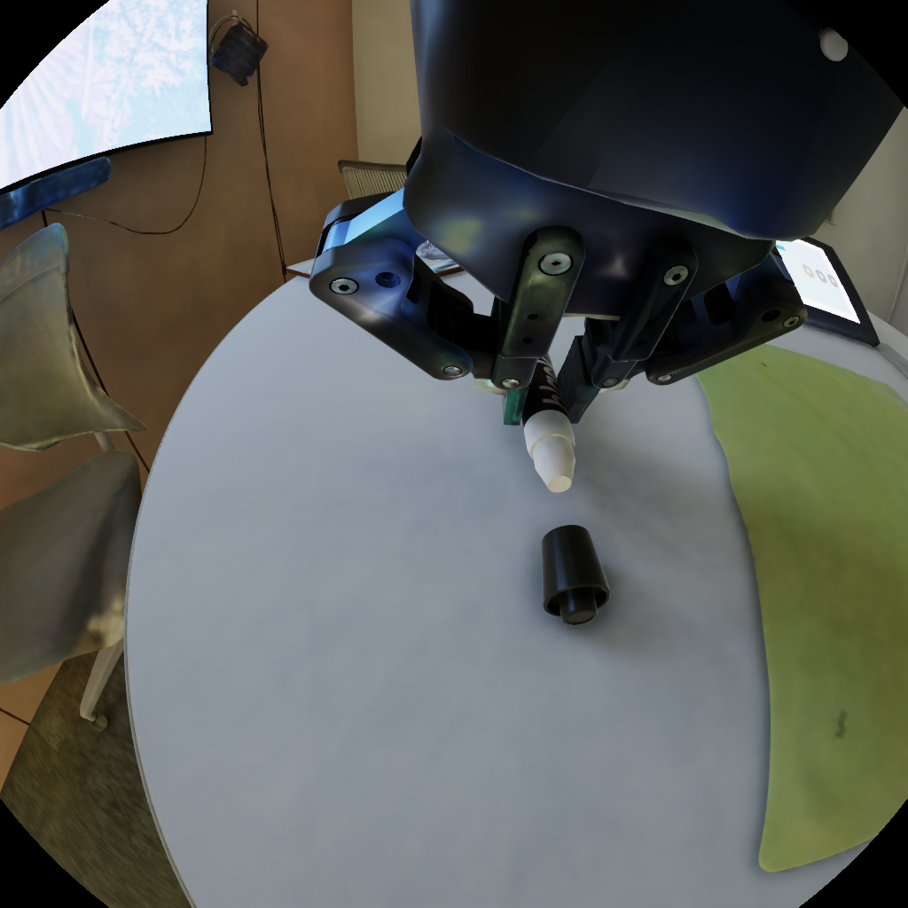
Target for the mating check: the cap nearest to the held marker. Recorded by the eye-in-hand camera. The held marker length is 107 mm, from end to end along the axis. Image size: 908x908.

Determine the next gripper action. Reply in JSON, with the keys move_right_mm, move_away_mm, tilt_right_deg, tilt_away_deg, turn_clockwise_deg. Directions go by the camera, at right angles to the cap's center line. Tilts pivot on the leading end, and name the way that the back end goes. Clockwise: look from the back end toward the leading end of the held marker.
{"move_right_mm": -2.0, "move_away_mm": 9.1, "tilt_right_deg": -1, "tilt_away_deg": 2, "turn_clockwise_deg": 0}

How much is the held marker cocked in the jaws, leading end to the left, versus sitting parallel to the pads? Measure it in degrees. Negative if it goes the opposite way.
0

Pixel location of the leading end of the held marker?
[559, 484]

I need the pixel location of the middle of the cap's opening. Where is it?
[565, 540]

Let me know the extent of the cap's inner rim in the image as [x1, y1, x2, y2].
[543, 526, 587, 553]

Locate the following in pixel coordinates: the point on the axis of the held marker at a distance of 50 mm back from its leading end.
[539, 396]

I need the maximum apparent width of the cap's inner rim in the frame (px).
45 px

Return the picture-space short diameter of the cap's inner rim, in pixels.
26 px

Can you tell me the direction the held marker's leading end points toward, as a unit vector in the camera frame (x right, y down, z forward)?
[-0.03, 0.69, -0.73]

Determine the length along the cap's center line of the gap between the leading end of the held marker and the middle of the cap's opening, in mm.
15.9 mm

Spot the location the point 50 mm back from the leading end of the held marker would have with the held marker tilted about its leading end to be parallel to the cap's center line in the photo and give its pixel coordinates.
[537, 400]

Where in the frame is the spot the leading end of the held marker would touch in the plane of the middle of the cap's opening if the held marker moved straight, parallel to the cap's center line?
[568, 522]

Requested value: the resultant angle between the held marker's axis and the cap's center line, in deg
2°
